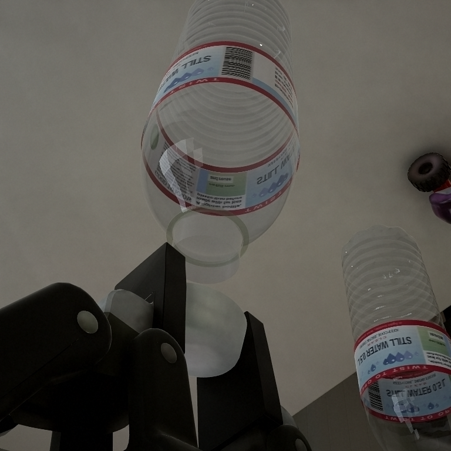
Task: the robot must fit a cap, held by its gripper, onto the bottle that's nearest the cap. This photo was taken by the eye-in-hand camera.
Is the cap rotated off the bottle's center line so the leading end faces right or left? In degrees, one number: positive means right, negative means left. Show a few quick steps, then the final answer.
Leading end at (196, 315)
10 mm back along its center line: (187, 346)
If it were straight, that would be at (192, 345)
The difference has a component of 4.8 px left
At about 3.82 px/mm, that's 4.8 / 3.82 = 1.3 mm
Its back end leans asin(1.3 / 10) = 7° that way, so its leading end points right
Answer: 7
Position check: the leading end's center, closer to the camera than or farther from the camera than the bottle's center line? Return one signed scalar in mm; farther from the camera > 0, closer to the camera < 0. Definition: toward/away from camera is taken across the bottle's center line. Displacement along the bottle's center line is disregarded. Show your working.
Leading end at (196, 315), bottle at (204, 260)
Gap along the axis ≈ 24.9 mm
Pushed straight on, it lands at (204, 251)
Its miss has a component of 9.2 px closer to the camera
Scale that way ≈ 2.2 px/mm
Offset = 9.2 / 2.2 = 4.2 mm
Answer: -4.2
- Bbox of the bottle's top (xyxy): [169, 235, 239, 283]
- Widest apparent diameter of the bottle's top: 70 px
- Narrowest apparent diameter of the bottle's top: 48 px
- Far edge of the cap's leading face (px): (193, 342)
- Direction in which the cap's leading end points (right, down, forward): [0.19, -0.68, 0.71]
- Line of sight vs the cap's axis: 56°
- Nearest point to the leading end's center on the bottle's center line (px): (196, 324)
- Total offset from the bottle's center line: 4.2 mm
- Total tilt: 8°
